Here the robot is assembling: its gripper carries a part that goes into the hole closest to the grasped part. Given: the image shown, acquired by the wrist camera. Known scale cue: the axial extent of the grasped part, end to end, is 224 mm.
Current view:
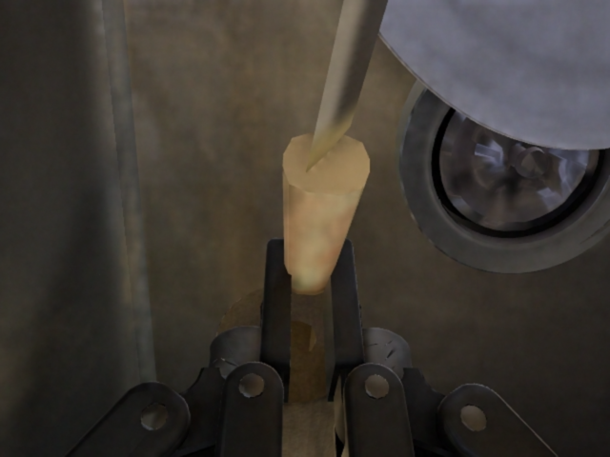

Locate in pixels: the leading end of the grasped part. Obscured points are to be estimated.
(307, 277)
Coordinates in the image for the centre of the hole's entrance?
(289, 336)
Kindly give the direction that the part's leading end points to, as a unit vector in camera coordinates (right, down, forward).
[-0.06, 0.33, 0.94]
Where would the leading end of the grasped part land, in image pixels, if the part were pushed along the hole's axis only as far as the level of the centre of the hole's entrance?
(303, 317)
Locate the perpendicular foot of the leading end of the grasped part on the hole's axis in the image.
(292, 296)
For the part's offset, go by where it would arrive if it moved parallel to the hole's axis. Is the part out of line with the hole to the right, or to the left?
right
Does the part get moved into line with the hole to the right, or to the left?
left
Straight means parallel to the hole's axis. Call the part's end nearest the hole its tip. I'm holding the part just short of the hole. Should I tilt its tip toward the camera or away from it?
Toward the camera.
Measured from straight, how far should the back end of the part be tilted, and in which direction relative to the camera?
31.1°, away from the camera
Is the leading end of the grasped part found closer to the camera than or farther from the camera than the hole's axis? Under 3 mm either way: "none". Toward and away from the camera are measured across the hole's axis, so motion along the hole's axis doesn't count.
Farther
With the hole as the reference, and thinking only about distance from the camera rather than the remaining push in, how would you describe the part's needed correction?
Closer to the camera
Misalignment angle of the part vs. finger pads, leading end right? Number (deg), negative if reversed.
-0.6
